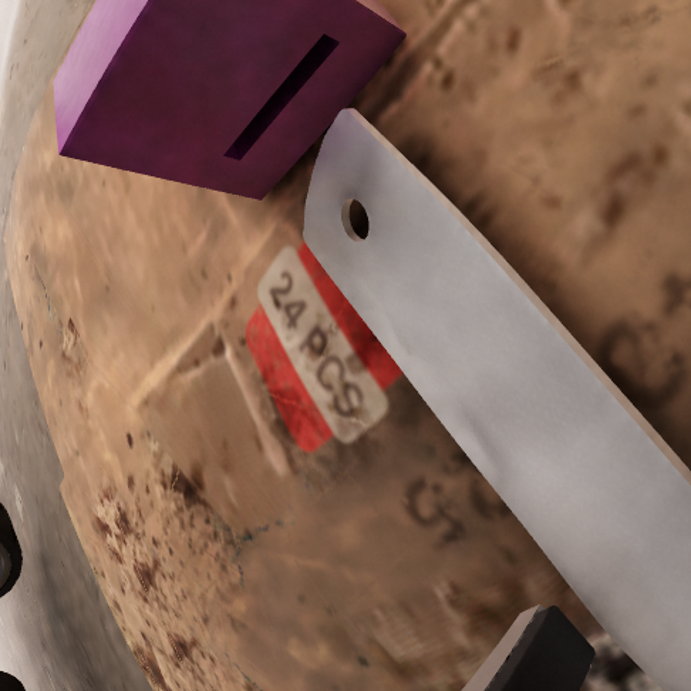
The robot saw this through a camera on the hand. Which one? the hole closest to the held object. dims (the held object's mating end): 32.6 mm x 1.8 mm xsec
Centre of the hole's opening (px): (278, 101)
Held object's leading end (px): (317, 166)
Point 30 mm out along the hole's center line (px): (336, 210)
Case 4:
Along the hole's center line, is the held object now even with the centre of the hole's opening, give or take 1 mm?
No
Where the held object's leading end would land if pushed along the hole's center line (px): (286, 107)
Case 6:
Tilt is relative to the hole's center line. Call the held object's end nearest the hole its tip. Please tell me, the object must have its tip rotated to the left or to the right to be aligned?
To the right.
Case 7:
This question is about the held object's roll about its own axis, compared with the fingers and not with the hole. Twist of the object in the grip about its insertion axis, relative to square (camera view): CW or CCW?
CCW
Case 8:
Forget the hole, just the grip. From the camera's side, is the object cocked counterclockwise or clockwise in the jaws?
counterclockwise
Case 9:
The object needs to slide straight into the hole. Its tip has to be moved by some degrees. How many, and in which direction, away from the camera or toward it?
4.0 degrees, toward the camera.
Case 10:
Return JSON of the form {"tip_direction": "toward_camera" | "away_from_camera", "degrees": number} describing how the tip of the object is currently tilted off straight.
{"tip_direction": "away_from_camera", "degrees": 4.0}
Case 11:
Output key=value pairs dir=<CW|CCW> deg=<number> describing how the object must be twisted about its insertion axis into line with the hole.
dir=CW deg=23.3
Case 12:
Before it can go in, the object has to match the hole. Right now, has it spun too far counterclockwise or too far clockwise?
counterclockwise
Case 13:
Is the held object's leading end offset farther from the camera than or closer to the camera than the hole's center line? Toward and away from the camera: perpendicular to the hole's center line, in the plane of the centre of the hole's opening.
Farther
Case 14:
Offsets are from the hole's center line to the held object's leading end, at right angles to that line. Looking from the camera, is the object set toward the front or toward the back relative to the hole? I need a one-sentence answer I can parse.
It is set toward the back.
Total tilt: 9.8 degrees
